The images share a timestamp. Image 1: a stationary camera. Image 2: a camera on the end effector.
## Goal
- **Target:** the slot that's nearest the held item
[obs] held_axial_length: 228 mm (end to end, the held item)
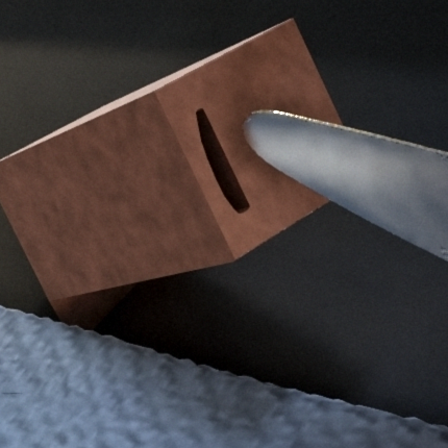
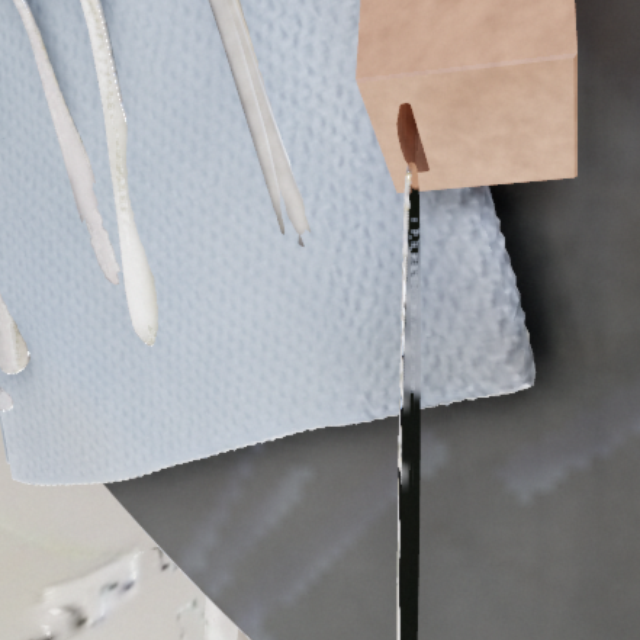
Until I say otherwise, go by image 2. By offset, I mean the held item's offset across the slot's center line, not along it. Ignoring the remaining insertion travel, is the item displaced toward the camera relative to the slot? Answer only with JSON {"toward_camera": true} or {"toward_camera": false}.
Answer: {"toward_camera": true}
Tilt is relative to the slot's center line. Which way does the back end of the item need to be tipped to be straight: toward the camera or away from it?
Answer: The back end needs to be tipped toward the camera.
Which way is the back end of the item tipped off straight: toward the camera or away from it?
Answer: The back end is tipped away from the camera.
